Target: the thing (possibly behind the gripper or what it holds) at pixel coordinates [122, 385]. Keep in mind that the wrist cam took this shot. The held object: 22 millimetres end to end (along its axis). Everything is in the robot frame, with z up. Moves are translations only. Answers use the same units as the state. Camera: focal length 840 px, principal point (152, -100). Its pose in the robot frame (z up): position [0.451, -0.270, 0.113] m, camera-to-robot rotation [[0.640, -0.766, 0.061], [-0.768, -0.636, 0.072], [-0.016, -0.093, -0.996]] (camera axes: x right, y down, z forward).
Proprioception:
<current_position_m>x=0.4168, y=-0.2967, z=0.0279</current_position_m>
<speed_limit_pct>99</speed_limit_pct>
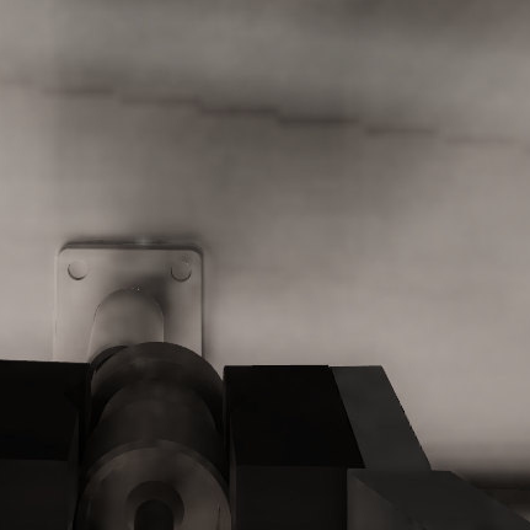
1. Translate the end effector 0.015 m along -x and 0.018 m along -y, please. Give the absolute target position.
x=0.4018, y=-0.3147, z=0.0279
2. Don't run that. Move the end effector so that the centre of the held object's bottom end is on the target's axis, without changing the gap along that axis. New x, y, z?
x=0.4160, y=-0.2927, z=0.0279
